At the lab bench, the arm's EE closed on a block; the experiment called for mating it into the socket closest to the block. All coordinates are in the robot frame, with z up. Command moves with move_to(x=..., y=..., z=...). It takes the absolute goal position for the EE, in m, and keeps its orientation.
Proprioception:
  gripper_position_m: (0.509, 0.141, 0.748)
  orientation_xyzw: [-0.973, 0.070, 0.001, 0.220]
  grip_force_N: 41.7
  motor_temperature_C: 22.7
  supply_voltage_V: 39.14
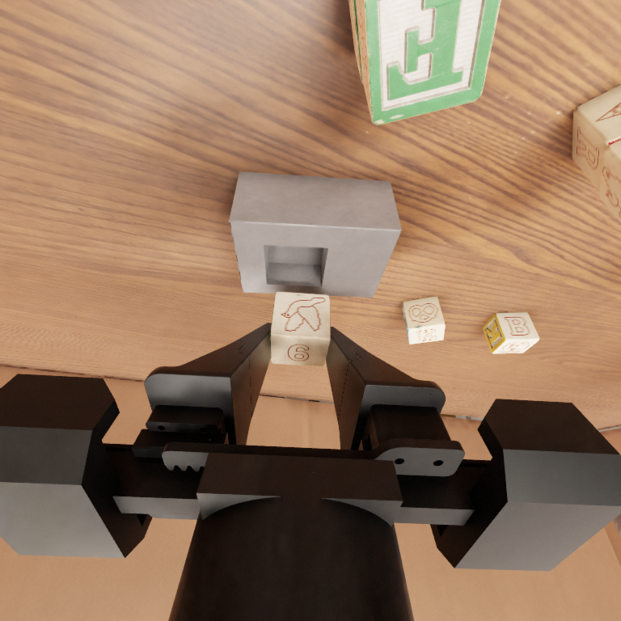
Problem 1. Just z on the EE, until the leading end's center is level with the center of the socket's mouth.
move_to(x=0.509, y=0.141, z=0.732)
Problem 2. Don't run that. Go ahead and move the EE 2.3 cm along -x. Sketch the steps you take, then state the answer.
Now at (0.509, 0.141, 0.748)
Move by (-0.023, 0.000, 0.000)
x: 0.509 - 0.023 = 0.486
y: 0.141 + 0.000 = 0.141
z: 0.748 + 0.000 = 0.748
Final answer: move_to(x=0.486, y=0.141, z=0.748)
